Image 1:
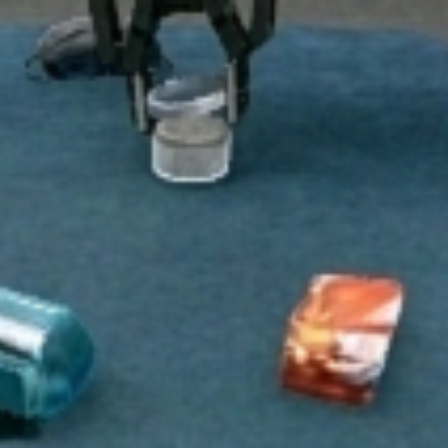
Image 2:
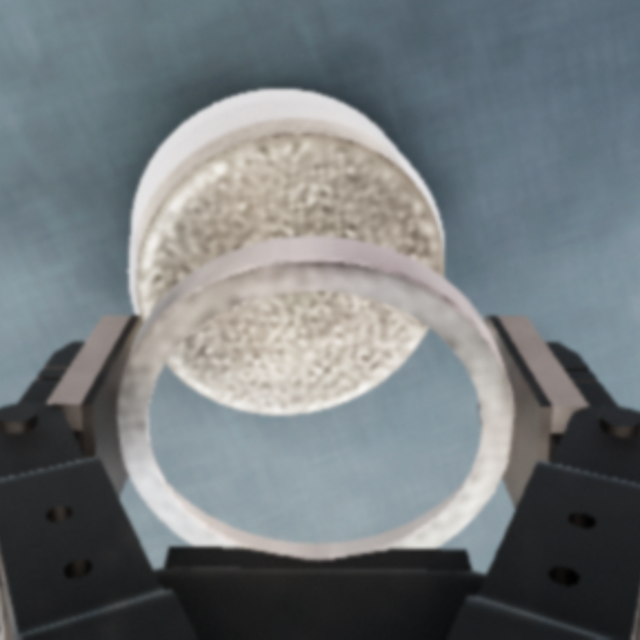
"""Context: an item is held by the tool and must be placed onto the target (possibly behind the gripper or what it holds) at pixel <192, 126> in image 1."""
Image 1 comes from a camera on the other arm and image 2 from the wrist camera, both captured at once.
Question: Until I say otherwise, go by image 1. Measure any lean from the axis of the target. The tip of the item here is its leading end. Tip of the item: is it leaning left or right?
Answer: Right.

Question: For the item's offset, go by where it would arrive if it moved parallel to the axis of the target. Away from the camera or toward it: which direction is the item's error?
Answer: Toward the camera.

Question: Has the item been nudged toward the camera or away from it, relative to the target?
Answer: Toward it
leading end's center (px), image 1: x=189, y=102
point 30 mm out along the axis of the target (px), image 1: x=194, y=77
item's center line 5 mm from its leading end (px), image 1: x=188, y=94
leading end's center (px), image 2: x=313, y=405
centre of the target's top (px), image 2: x=294, y=286
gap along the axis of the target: 18.3 mm
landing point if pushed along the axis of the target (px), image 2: x=296, y=348
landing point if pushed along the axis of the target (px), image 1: x=188, y=131

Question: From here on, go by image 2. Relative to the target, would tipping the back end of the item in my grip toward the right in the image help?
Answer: Yes

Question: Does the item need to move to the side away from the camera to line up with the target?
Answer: No

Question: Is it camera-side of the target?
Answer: No.
